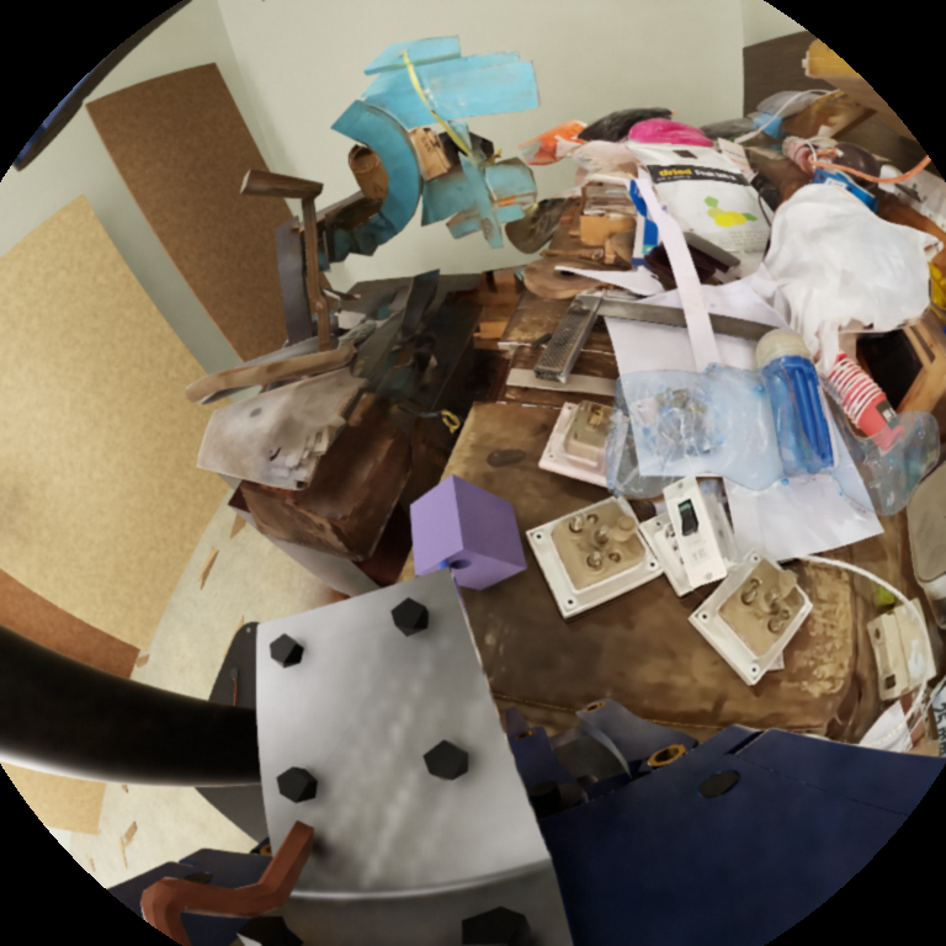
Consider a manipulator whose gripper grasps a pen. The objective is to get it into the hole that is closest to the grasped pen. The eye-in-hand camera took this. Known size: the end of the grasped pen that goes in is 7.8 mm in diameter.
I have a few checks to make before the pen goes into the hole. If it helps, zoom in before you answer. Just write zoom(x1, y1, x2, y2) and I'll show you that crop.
zoom(400, 490, 530, 620)
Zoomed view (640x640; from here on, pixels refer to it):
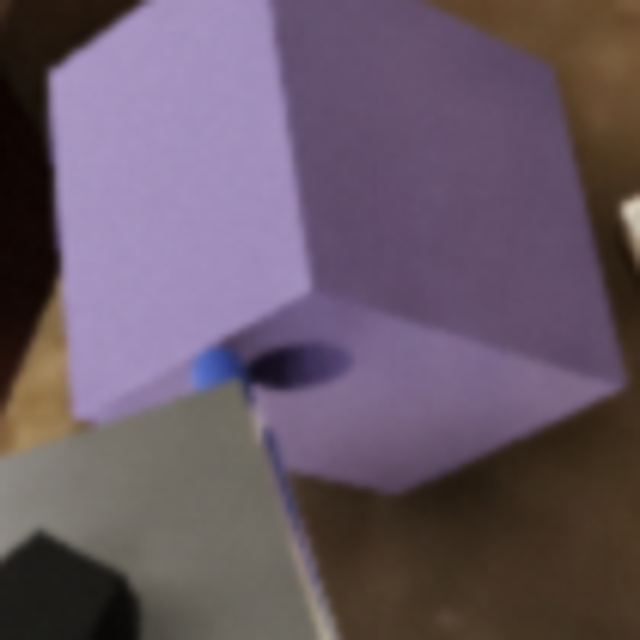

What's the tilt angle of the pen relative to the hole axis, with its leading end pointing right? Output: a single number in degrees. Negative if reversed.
-7.4

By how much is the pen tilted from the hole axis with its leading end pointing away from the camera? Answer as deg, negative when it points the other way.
12.3

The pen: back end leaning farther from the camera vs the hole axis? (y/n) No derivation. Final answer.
No

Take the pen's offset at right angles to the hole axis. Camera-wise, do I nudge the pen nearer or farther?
farther

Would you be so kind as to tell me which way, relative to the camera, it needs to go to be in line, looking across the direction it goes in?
Away from the camera
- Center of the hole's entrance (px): (298, 367)
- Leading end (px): (213, 359)
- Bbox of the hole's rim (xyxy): [243, 342, 353, 389]
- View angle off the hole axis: 66.2°
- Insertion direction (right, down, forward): [-0.14, -0.79, 0.60]
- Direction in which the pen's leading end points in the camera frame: [-0.27, -0.62, 0.74]
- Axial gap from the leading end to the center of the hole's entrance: 1.8 mm
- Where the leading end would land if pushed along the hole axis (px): (212, 344)
